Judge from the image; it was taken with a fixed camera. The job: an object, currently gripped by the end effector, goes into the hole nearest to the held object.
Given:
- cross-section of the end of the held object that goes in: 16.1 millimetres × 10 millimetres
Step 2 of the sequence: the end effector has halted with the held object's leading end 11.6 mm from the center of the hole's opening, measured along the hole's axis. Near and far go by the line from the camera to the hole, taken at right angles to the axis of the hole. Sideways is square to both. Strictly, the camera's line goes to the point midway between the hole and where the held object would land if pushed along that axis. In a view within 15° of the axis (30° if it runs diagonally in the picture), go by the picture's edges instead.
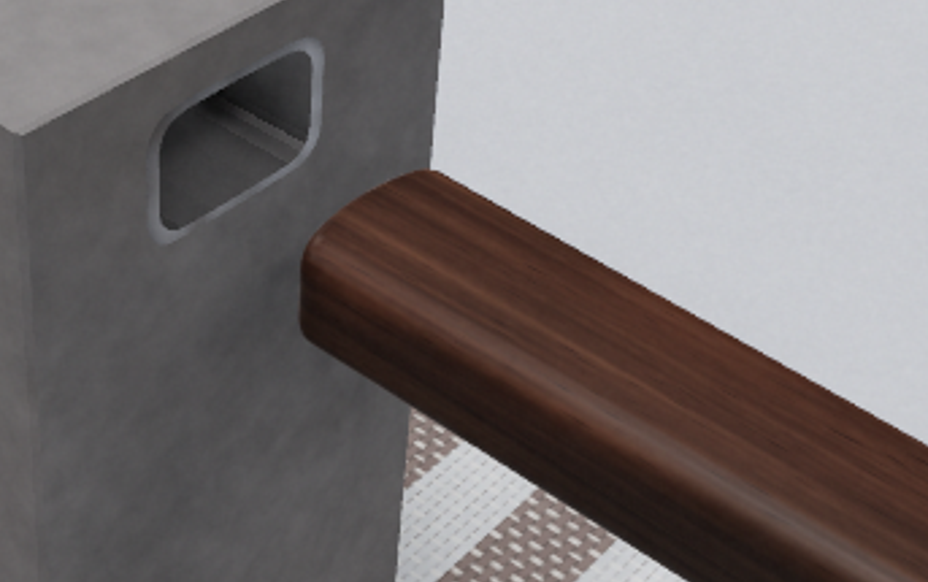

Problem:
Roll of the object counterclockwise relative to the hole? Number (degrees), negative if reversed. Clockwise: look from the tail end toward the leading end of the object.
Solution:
1
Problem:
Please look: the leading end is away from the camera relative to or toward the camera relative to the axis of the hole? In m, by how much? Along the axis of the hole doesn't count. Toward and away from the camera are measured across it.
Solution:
0.0032 m away
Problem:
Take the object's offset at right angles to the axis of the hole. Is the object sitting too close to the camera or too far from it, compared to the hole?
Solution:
Too far
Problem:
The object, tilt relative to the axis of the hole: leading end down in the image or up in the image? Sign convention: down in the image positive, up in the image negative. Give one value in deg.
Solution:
-1
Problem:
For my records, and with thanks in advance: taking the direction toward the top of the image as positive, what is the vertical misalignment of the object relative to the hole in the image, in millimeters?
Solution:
-2.6 mm
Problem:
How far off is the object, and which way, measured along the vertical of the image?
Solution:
2.6 mm toward the bottom
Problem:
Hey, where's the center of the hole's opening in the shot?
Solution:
[238, 138]
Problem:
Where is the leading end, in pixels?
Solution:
[350, 240]
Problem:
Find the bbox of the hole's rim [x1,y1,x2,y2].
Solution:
[159, 52, 312, 229]
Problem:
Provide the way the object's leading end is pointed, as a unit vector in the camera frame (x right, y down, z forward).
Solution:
[-0.67, -0.38, 0.63]
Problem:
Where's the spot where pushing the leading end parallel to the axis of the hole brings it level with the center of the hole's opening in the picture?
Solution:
[241, 177]
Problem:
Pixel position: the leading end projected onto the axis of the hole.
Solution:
[348, 200]
